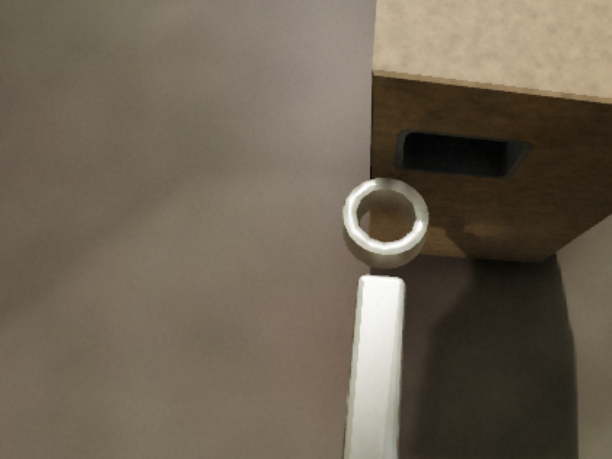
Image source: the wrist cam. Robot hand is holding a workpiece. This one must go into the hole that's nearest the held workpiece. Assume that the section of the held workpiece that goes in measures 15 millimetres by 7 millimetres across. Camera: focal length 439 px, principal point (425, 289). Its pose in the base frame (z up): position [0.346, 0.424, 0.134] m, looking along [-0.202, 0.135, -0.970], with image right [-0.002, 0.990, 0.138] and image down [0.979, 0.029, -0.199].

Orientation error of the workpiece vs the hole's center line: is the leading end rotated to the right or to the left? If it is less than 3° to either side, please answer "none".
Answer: none
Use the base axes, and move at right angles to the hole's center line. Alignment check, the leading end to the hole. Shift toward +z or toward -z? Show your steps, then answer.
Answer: Move to the right ≈ 12.7 mm, along [0.03, 0.99, 0.12]
Move further from the camera ≈ -1.5 mm, along [0.00, 0.12, -0.99]
z: 12.7 × 0.12 + -1.5 × -0.99 = 3.0 mm
Final answer: +z
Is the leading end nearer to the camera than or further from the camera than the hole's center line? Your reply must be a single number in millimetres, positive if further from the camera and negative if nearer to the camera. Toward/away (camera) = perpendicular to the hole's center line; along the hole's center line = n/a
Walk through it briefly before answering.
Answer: Leading end at (387, 186), hole at (459, 156)
Gap along the axis ≈ 5.6 mm
Pushed straight in, it lands at (389, 157)
Its miss has a component of 4.3 px further from the camera
Scale that way ≈ 2.78 px/mm
Offset = 4.3 / 2.78 = 1.5 mm
Final answer: 1.5
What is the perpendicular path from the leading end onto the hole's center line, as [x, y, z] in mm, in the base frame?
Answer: [0.4, 12.4, 3.0]
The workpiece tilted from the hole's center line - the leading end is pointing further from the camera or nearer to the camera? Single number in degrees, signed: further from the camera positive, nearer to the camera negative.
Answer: 6
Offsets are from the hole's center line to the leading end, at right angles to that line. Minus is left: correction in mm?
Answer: 12.7 mm
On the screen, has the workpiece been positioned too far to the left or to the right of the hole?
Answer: It has been positioned too far to the left.
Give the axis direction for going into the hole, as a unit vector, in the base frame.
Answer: [-1.00, 0.04, 0.00]
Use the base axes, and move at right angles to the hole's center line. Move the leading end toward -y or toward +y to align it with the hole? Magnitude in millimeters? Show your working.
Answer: Move to the right ≈ 12.7 mm, along [0.03, 0.99, 0.12]
Move further from the camera ≈ -1.5 mm, along [0.00, 0.12, -0.99]
y: 12.7 × 0.99 + -1.5 × 0.12 = 12.4 mm
Final answer: +y, 12.4 mm
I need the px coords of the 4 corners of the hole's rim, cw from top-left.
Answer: (406, 131), (527, 144), (504, 177), (400, 167)
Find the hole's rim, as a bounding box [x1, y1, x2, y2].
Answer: [400, 131, 527, 177]
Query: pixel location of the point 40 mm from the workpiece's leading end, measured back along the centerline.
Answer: (372, 418)
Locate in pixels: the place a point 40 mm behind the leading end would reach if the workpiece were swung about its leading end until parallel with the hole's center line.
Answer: (374, 417)
